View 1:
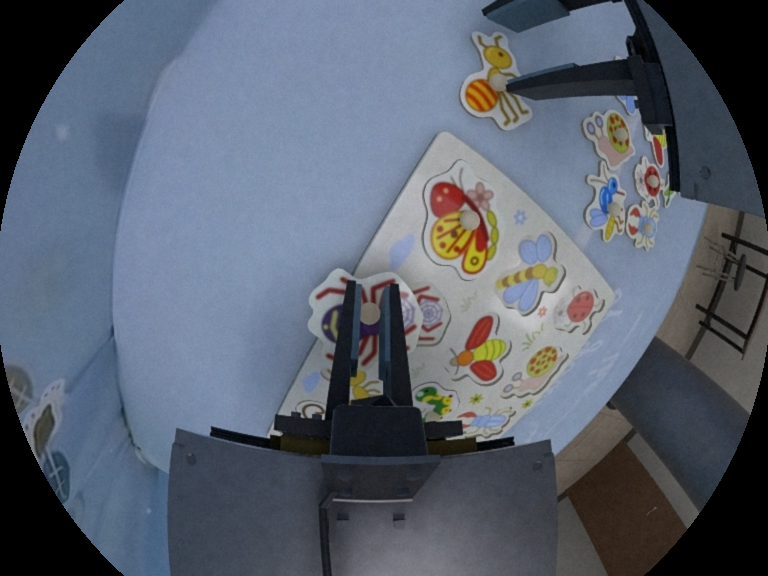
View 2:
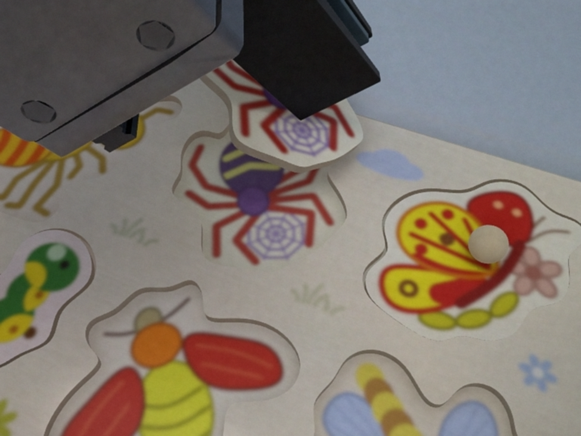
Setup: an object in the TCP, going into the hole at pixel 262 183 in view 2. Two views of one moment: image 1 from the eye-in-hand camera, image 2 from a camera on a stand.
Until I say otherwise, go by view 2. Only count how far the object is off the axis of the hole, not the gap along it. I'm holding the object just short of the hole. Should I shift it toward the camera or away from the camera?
I should shift it toward the camera.

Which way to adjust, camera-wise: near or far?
Near.

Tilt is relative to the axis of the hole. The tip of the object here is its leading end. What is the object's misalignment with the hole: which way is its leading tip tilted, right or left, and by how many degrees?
Left, 23 degrees

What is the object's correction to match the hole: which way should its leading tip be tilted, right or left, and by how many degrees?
Right, 23 degrees

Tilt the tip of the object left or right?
Right

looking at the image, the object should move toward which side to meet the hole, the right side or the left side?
the left side

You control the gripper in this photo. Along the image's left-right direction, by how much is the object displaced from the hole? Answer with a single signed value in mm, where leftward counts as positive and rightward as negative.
-8 mm

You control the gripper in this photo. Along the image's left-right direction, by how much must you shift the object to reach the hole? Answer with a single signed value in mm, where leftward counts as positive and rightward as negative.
+8 mm
